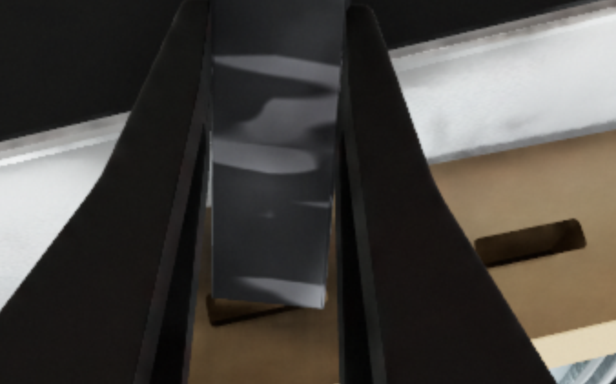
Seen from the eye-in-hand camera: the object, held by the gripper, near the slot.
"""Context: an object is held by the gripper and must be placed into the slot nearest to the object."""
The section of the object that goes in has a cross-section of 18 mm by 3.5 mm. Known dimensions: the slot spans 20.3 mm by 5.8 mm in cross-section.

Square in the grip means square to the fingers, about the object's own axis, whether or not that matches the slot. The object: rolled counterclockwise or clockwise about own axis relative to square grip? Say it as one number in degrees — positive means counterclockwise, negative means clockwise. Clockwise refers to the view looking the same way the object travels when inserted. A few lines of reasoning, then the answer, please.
Across its leading end, its midline runs from (212, 291) to (324, 302)
Square in the fingers, that would run from (212, 295) to (325, 298)
So it's rolled about 6° clockwise
Answer: -6
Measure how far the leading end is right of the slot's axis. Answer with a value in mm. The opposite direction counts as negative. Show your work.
Leading end at (268, 297), slot at (267, 298)
Gap along the axis ≈ 9.2 mm
Pushed straight in, it lands at (267, 313)
Its miss has a component of 1.7 px right
Scale that way ≈ 5.96 px/mm
Offset = 1.7 / 5.96 = 0.3 mm
Answer: 0.3
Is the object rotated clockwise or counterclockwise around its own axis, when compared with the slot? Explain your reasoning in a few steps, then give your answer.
Across its leading end, its midline runs from (212, 291) to (324, 302)
Matched to the slot, that would run from (212, 306) to (323, 288)
So it's rolled about 20° clockwise
Answer: clockwise
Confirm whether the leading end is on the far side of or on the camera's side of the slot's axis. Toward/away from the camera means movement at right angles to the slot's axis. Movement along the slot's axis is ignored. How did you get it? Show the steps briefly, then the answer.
Leading end at (268, 297), slot at (267, 298)
Gap along the axis ≈ 9.2 mm
Pushed straight in, it lands at (267, 313)
Its miss has a component of 14.5 px towards the camera
Scale that way ≈ 5.79 px/mm
Offset = 14.5 / 5.79 = 2.5 mm
Answer: camera's side
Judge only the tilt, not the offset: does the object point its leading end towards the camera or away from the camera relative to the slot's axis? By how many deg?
towards, 23°
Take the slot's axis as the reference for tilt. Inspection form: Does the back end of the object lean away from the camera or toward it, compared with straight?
The back end leans 23° away from the camera.
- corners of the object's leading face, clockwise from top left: (214, 283), (325, 294), (323, 311), (210, 299)
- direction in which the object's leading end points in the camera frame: [-0.09, 0.77, 0.63]
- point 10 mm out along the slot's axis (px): (268, 280)
